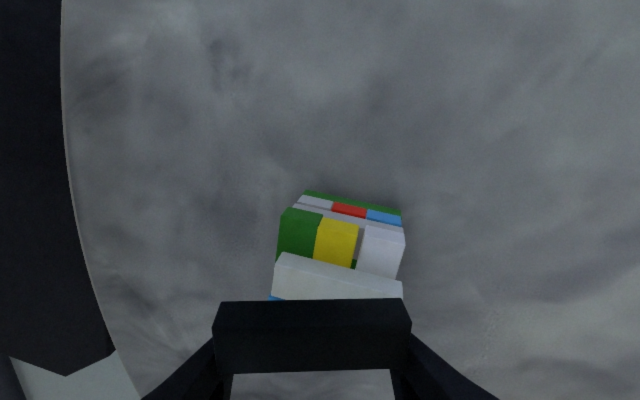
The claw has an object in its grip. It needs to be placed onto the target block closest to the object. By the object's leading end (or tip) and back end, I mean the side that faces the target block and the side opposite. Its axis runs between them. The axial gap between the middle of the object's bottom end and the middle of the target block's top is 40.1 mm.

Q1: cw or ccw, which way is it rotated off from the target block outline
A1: ccw
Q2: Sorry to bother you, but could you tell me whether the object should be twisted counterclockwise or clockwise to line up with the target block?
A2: Clockwise
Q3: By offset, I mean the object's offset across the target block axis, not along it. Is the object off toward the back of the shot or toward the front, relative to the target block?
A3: Toward the back
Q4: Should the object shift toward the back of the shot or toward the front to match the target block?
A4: Toward the front
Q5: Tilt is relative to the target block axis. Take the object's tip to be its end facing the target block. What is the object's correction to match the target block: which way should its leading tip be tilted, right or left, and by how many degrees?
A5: Right, 14 degrees
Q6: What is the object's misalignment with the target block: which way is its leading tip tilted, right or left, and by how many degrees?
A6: Left, 14 degrees
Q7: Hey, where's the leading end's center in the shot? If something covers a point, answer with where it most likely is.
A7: (312, 321)
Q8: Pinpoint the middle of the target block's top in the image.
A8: (334, 247)
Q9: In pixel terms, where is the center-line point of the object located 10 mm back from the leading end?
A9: (313, 349)
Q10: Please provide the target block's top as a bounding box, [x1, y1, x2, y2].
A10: [311, 225, 358, 268]
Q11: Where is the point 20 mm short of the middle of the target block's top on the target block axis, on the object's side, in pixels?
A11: (325, 275)
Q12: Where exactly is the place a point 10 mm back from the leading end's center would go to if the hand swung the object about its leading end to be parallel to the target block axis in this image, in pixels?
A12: (304, 348)
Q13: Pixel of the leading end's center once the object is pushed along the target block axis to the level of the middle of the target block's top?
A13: (333, 252)
